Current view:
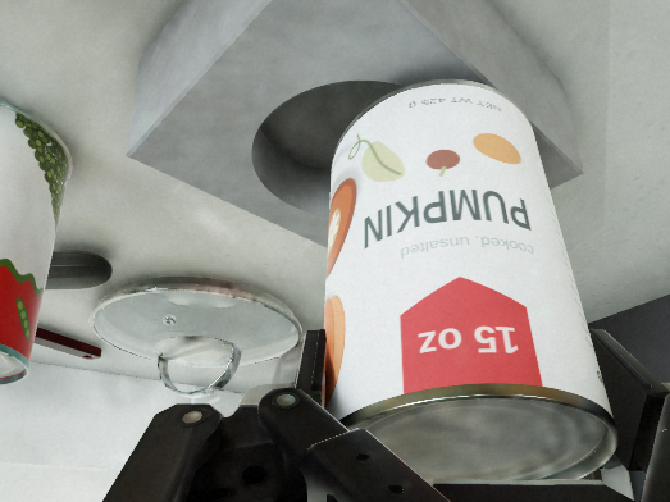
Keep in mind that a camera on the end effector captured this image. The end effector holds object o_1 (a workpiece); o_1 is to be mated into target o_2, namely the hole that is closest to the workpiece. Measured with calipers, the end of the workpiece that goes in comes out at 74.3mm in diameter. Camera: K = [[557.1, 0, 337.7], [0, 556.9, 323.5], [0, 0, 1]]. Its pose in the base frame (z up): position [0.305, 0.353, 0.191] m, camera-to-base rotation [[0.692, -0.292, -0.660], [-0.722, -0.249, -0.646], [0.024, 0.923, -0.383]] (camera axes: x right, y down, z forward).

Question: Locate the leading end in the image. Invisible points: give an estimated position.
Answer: (430, 169)

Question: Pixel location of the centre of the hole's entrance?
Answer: (353, 160)

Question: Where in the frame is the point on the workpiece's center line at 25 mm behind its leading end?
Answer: (436, 218)

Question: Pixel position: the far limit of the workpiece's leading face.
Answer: (430, 239)

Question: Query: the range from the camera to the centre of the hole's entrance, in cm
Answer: 22.6 cm

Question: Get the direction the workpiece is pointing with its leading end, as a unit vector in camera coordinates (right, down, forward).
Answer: [0.02, -0.82, 0.57]

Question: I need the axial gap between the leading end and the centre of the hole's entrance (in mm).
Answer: 10.9 mm

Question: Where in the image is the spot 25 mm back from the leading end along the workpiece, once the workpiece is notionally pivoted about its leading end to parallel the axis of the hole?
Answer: (436, 227)

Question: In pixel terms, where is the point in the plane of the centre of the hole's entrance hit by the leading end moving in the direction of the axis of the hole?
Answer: (428, 146)

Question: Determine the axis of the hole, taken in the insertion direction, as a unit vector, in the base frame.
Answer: [0.00, 0.00, -1.00]

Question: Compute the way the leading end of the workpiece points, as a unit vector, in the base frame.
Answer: [-0.12, -0.18, -0.98]

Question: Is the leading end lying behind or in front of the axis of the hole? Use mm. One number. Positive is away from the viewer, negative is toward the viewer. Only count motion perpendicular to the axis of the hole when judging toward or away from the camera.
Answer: -3.2

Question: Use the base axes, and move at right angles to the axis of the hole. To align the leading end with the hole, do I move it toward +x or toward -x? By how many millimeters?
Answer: -x, 24.4 mm

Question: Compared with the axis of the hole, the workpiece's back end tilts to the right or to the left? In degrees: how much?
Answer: Left, 1°

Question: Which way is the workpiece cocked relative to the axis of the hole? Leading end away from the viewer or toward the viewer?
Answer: Away

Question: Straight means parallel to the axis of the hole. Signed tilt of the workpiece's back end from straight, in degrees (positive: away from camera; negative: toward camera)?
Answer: -12°
